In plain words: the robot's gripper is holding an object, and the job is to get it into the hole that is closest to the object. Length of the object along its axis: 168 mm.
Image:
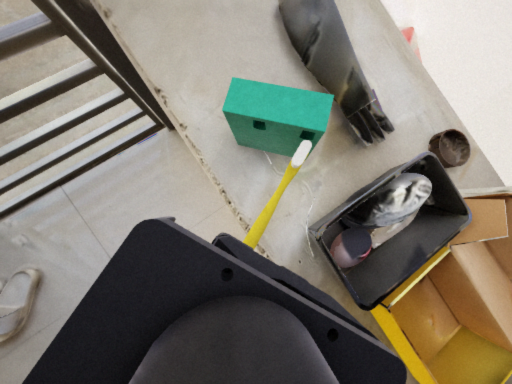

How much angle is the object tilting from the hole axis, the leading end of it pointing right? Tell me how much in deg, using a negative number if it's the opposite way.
14
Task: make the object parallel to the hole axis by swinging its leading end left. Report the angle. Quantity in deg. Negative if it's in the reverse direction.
14
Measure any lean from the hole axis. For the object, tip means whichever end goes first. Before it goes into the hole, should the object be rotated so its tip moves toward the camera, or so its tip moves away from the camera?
It should be rotated so its tip moves toward the camera.
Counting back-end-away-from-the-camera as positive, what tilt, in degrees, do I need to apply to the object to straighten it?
9 degrees
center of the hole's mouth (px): (307, 135)
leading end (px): (307, 143)
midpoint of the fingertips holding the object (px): (234, 266)
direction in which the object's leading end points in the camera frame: [0.52, -0.84, 0.19]
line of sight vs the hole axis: 61°
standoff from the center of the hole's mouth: 8 mm
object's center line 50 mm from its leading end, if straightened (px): (295, 190)
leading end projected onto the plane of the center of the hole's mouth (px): (309, 136)
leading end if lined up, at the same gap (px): (305, 142)
